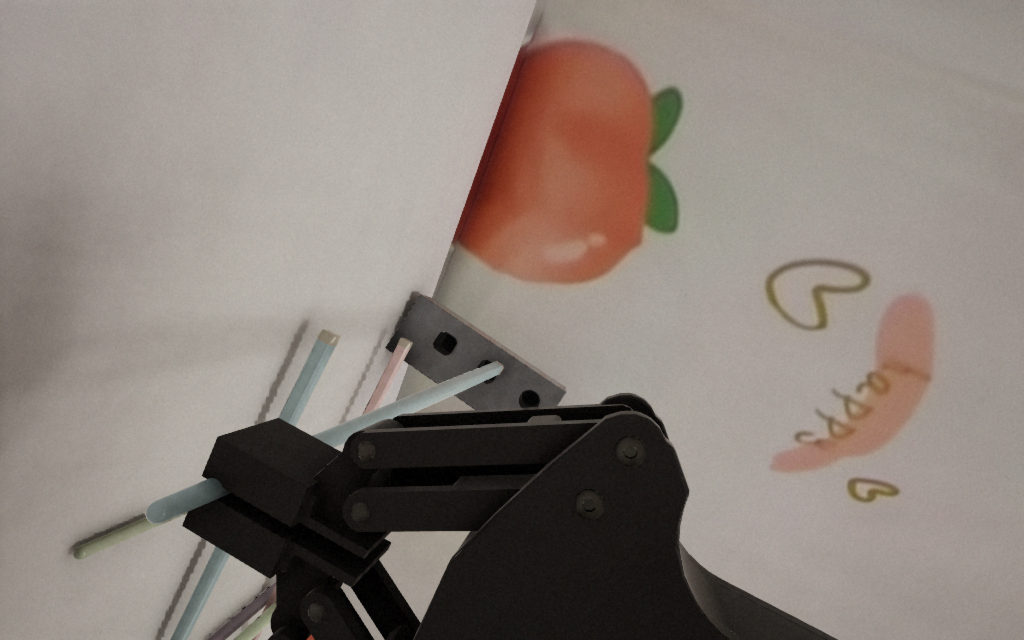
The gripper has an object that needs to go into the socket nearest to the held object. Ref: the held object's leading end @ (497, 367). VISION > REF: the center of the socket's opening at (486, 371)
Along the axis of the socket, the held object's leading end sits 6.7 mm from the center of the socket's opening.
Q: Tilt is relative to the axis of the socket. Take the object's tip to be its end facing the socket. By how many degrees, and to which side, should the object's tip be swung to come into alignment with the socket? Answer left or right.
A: 6.3 degrees, left

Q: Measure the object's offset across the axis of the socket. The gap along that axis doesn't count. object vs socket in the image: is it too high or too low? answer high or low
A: high

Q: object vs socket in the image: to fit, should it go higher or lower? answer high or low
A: low

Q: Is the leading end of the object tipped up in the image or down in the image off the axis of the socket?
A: Up

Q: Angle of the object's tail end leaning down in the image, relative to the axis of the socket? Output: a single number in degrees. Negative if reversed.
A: 2.3

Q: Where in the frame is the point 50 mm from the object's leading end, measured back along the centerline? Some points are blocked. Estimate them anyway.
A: (475, 377)

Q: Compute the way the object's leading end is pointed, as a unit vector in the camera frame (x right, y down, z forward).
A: [0.19, -0.01, 0.98]

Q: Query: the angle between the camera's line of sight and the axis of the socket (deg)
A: 8.3°

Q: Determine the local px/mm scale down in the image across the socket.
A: 1.7

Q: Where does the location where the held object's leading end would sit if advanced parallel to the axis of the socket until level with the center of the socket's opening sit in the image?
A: (498, 367)
